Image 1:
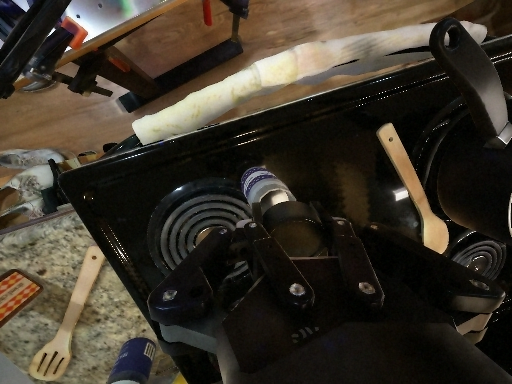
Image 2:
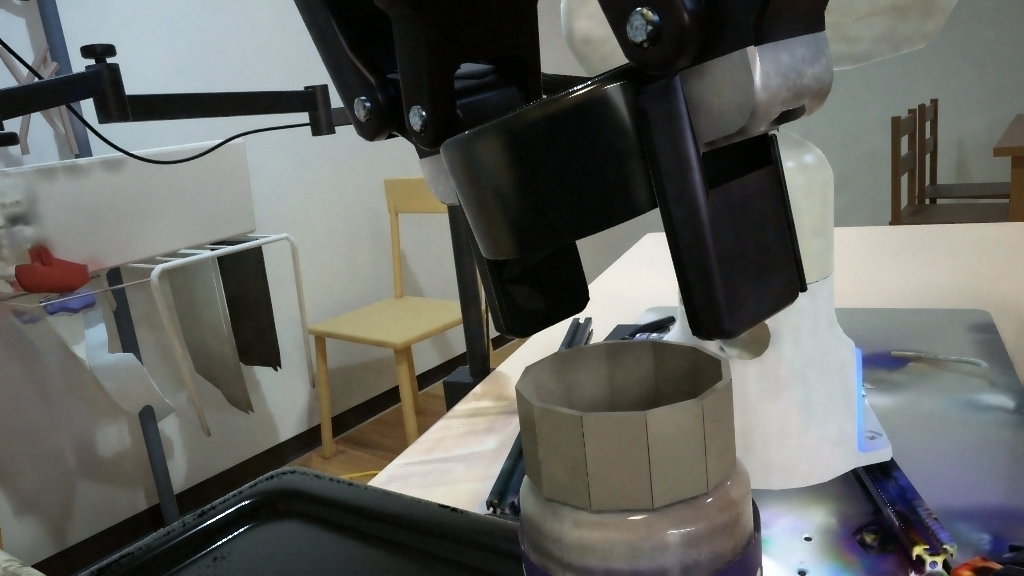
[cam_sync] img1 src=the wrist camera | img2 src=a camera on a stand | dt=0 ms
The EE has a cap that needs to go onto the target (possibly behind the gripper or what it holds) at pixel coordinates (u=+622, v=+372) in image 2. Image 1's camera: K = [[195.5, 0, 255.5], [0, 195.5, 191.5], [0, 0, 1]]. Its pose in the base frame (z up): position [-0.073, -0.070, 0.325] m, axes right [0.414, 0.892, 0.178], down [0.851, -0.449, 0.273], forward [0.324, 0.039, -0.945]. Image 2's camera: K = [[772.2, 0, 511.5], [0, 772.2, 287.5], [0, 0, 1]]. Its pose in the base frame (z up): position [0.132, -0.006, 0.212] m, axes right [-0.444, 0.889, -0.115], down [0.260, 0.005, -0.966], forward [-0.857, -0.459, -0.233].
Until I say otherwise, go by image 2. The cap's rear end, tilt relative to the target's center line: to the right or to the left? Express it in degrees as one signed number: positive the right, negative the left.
-14

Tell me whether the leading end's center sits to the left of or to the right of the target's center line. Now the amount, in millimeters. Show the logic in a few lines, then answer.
Leading end at (602, 209), target at (622, 372)
Gap along the axis ≈ 30.5 mm
Pushed straight on, it lands at (616, 376)
Its miss has a component of 5.7 px to the left
Scale that way ≈ 5.54 px/mm
Offset = 5.7 / 5.54 = 1.0 mm
Answer: 1.0 mm left

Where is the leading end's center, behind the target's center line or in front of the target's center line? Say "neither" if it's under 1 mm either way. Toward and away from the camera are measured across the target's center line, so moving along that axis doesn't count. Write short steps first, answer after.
Image 2: leading end at (602, 209), target at (622, 372)
Image 1: leading end at (288, 224), target at (277, 208)
Let g be the gap along the axis, d the offset away from image 2's camera, and s the offset to the right in image 2
s ≈ -1.0 mm
In image 2 it looks 28.0 mm out along the axis: 0.94 g + 0.35 d = 28.0
In image 1 it looks 15.2 mm out along the axis: 0.45 g - 0.89 d - 0.13 s = 15.2
Solving: g = 30.4 mm, d = -1.6 mm
Answer: in front

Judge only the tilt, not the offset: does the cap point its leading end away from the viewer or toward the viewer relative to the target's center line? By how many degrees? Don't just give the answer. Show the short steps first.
If it were straight, the cap would be seen about 82° from end-on
It's seen about 79° from end-on
Its rear end leans 82 - 79 = 3° toward the viewer, so its leading end points away from the viewer
Answer: 3° away
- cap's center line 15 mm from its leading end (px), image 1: (292, 237)
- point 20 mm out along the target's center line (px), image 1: (283, 217)
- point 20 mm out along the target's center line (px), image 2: (613, 266)
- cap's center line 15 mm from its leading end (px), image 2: (572, 126)
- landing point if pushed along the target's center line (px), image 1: (277, 210)
